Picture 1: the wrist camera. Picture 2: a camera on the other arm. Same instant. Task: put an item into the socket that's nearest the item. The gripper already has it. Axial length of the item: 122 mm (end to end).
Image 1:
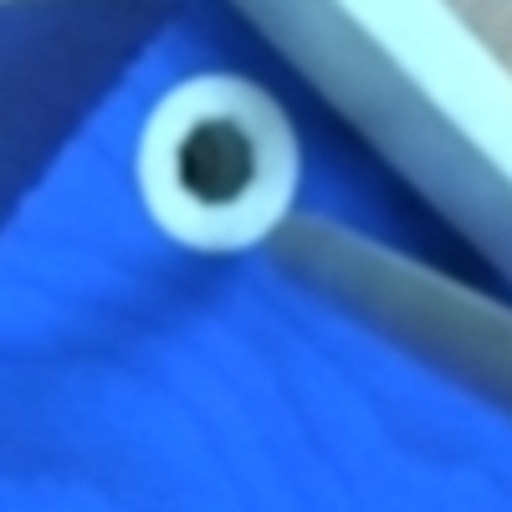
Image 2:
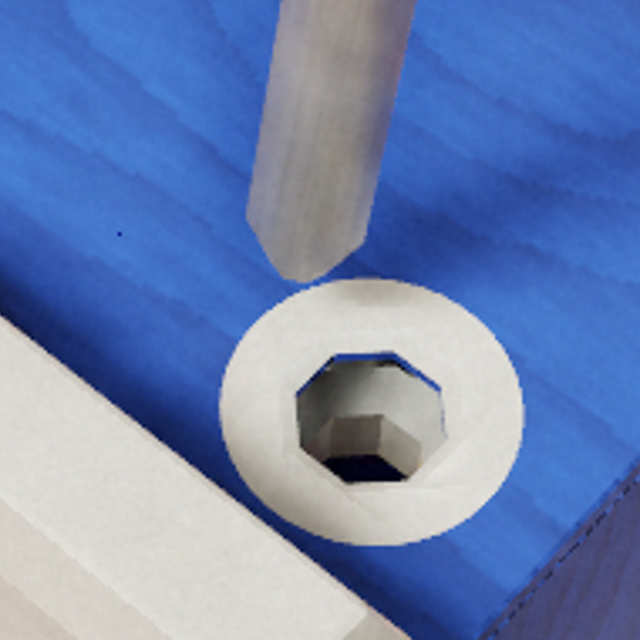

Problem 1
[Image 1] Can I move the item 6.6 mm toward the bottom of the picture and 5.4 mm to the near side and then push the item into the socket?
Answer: Not yet. That move goes the wrong way. Swing the item's rear end 8° toward the top of the picture and 4° to the far side, pivoting on its leading end. Shift the item 6.6 mm toward the top of the picture and 5.4 mm to the near side. Then guide it straight in.
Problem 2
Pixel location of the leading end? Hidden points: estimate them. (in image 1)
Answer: (278, 235)
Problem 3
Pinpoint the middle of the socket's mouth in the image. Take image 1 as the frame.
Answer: (219, 163)
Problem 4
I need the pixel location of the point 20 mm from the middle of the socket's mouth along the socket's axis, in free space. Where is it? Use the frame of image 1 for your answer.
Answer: (308, 172)
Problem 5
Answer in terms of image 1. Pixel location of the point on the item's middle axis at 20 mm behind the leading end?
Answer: (358, 281)
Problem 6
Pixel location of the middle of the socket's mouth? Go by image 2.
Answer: (370, 409)
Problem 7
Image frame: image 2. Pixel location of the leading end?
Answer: (299, 262)
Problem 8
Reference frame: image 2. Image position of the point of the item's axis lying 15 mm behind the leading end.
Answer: (330, 100)
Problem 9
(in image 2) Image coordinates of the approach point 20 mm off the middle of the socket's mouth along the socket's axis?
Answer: (390, 241)
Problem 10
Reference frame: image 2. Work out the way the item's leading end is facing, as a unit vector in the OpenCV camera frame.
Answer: [-0.03, 0.58, 0.82]
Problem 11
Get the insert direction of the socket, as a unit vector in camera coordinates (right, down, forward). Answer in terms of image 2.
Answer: [0.06, 0.47, 0.88]
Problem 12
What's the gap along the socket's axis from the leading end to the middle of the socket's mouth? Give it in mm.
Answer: 4.9 mm
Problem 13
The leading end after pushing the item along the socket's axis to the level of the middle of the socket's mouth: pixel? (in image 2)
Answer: (296, 303)
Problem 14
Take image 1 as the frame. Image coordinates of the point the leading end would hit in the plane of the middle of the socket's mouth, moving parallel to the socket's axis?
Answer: (257, 232)
